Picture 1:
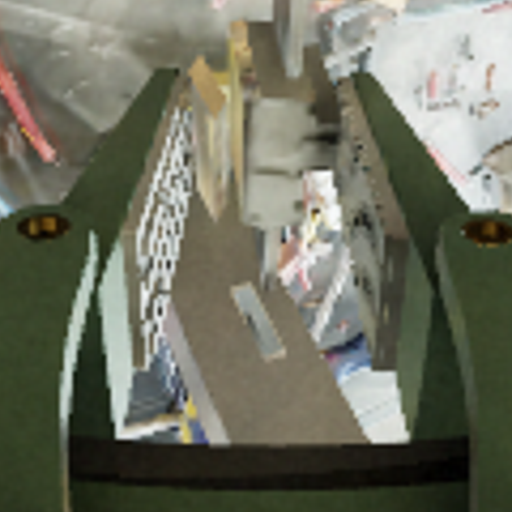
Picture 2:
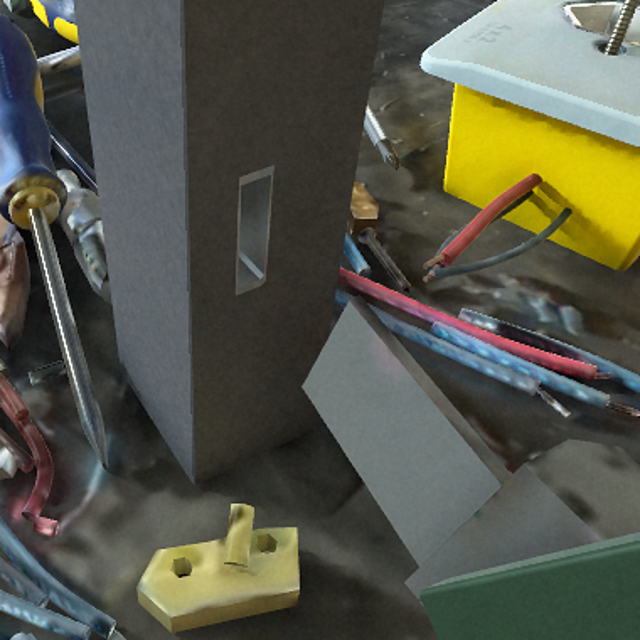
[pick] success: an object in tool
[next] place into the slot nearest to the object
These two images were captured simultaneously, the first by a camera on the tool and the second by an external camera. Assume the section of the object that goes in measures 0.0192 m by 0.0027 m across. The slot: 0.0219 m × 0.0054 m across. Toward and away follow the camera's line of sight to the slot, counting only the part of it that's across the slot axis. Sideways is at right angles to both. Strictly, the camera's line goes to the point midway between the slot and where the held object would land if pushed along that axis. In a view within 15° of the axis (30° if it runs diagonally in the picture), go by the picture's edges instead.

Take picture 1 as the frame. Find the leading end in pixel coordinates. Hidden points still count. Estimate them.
(263, 263)
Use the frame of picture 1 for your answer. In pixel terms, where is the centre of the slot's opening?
(257, 321)
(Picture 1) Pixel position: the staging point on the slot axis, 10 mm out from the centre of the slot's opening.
(258, 301)
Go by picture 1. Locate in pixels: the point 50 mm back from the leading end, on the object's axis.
(273, 106)
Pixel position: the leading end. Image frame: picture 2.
(327, 341)
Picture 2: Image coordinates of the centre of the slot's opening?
(253, 234)
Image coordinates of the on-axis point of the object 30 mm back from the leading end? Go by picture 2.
(470, 521)
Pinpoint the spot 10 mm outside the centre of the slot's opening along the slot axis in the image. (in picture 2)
(289, 270)
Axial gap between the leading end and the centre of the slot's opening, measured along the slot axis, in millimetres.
22.8 mm
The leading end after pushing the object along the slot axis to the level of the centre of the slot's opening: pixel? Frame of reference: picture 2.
(243, 252)
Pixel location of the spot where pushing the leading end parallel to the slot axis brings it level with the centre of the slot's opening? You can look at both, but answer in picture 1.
(259, 310)
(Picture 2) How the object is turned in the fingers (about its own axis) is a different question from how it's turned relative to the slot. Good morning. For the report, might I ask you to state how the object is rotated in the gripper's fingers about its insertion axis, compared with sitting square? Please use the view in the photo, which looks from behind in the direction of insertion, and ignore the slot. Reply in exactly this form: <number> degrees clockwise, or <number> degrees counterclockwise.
8.8 degrees counterclockwise
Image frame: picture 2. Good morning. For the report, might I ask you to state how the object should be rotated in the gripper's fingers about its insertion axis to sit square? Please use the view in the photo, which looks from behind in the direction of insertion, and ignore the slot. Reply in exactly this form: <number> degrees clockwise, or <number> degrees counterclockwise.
8.8 degrees clockwise
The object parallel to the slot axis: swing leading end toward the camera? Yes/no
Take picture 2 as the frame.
No
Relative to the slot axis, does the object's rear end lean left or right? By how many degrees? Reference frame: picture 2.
Left, 4.7°
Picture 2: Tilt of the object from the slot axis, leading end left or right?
Right
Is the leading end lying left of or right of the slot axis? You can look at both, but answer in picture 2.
Left
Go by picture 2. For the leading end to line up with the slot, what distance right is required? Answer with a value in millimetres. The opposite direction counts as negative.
3.2
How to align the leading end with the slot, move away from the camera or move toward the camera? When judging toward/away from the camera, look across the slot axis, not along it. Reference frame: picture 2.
Toward
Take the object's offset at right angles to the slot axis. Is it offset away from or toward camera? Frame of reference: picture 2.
Away
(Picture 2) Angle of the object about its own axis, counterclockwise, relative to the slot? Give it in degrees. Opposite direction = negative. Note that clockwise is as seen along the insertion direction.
-13.9
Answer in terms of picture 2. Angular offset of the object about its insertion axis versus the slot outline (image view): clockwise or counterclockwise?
clockwise
